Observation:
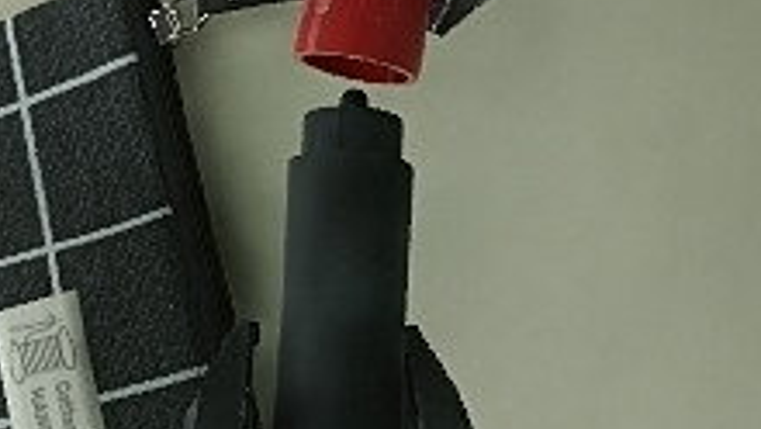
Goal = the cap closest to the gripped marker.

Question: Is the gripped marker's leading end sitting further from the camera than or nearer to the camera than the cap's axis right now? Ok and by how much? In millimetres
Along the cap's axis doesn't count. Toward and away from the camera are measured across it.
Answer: Hard to tell from this view: probably between 7.0 mm nearer and 5.0 mm further. I'd look again from closer, or from another side.
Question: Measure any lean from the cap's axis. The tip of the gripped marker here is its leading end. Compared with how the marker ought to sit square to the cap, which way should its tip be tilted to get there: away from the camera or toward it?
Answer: Toward it
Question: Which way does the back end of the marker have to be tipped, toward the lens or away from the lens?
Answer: Away from the lens
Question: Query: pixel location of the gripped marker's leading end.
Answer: (354, 88)
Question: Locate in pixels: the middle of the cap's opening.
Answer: (355, 69)
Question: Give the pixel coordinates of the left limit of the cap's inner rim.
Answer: (301, 58)
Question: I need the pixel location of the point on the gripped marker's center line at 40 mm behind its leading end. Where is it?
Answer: (341, 352)
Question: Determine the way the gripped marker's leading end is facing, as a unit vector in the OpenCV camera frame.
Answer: [0.05, -0.99, 0.14]
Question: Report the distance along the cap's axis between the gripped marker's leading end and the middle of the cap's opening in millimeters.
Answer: 2.8 mm
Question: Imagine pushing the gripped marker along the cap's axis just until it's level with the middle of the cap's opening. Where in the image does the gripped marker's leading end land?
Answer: (358, 70)
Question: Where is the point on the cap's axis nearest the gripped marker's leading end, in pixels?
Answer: (351, 87)
